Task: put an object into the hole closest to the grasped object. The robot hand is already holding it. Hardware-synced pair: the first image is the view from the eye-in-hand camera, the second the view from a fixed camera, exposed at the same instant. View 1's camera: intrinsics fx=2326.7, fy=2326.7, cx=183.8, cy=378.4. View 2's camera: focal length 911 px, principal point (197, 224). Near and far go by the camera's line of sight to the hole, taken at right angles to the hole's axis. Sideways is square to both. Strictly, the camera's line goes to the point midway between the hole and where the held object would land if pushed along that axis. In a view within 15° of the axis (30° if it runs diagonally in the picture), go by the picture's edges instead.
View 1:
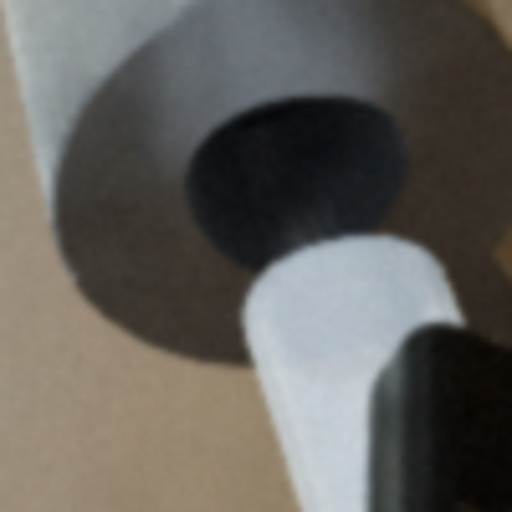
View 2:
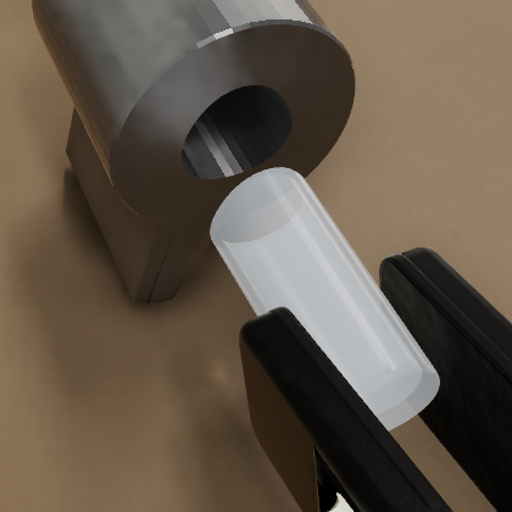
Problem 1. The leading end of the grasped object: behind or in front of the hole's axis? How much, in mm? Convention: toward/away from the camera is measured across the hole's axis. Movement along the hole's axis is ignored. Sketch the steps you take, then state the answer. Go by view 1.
View 1: leading end at (344, 313), hole at (297, 184)
View 2: leading end at (260, 209), hole at (238, 135)
Let g be the gap along the axis, d the offset away from view 1's camera, and s the offset to the right in view 1
s ≈ 0.1 mm
In view 1 it looks 10.4 mm out along the axis: 0.64 g + 0.77 d = 10.4
In view 2 it looks -2.9 mm across the axis (right is positive): -0.94 d + 0.35 s = -2.9
Solving: g = 12.5 mm, d = 3.1 mm
So: 3.1 mm behind
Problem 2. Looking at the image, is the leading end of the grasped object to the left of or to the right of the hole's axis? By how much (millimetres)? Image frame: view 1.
0.1 mm right
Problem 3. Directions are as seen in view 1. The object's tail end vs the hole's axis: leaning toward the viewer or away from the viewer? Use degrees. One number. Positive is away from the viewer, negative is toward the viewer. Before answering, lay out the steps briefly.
If it were straight, the object would be seen about 43° from end-on
It's seen about 42° from end-on
Its tail end leans 43 - 42 = 1° toward the viewer, so its leading end points away from the viewer
So: -1
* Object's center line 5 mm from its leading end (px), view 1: (359, 356)
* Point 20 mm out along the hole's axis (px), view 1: (355, 351)
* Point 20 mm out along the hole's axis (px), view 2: (299, 233)
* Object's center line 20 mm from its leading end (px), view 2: (330, 318)
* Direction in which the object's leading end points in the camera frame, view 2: [-0.40, -0.70, 0.59]
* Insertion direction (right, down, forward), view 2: [-0.39, -0.71, 0.58]
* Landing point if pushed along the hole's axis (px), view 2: (224, 149)
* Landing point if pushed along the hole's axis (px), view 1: (309, 212)
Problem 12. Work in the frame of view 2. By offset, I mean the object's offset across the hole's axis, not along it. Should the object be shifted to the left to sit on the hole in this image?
No
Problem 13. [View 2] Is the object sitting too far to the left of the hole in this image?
Yes
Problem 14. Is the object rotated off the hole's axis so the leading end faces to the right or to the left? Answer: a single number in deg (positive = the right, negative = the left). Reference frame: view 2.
-1
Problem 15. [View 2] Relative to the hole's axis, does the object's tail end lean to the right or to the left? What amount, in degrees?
1° right
